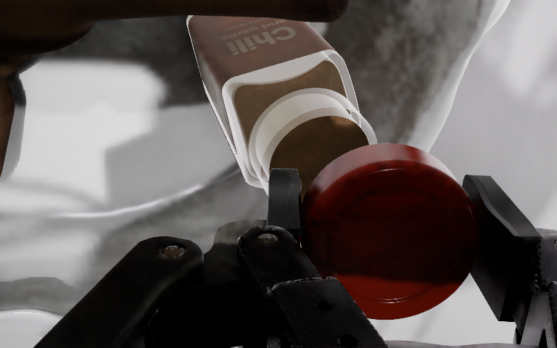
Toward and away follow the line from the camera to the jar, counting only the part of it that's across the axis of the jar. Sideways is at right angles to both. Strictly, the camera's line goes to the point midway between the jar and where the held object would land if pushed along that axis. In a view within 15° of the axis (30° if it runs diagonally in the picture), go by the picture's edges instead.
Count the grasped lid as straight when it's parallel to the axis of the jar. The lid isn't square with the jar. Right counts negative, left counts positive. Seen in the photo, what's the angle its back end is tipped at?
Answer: 6°
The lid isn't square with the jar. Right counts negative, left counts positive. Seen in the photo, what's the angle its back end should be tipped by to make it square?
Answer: -6°
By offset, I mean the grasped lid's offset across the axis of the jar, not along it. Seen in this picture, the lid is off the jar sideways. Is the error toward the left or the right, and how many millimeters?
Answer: Toward the right, 5 mm
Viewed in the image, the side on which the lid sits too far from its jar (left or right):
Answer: Right
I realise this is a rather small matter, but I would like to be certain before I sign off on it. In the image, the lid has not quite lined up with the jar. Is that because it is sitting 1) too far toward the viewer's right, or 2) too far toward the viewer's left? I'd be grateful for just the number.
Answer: 1
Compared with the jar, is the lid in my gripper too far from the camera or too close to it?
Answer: It's too far from the camera.
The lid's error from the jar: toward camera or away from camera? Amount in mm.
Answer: Away from camera, 3 mm.
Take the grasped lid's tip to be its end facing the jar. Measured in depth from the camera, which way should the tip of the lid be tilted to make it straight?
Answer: Toward the camera
